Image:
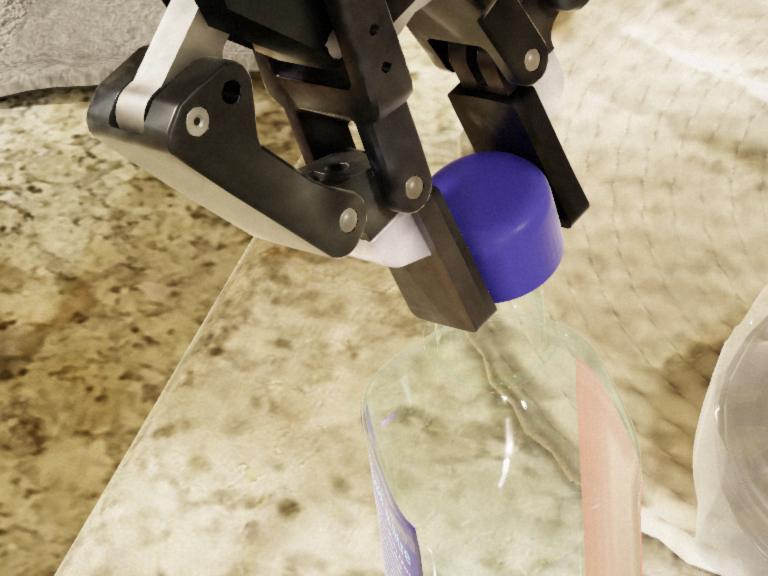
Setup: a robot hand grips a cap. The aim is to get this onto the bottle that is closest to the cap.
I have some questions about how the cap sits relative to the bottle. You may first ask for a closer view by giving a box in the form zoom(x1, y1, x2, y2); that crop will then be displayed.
zoom(400, 170, 610, 380)
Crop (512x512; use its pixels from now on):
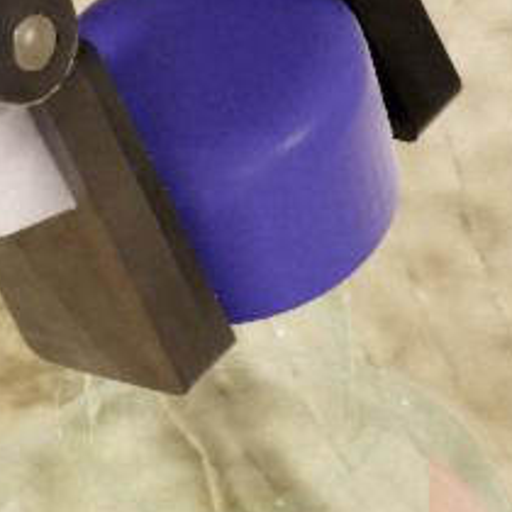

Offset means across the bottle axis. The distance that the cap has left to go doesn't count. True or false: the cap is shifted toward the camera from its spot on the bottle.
False

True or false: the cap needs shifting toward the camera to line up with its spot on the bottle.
True

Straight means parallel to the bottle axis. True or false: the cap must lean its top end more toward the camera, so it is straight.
False

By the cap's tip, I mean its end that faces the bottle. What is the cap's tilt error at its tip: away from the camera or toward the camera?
The tip is off by 1.7° away from the camera.
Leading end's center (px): (235, 203)
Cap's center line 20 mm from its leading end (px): (195, 54)
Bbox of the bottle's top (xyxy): [77, 200, 347, 393]
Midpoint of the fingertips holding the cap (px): (252, 232)
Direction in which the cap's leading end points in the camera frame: [0.21, 0.67, 0.71]
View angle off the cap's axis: 44.5°
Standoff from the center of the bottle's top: 9.4 mm
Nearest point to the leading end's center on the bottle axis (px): (206, 224)
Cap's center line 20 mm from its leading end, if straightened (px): (222, 46)
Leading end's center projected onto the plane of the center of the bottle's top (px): (241, 274)
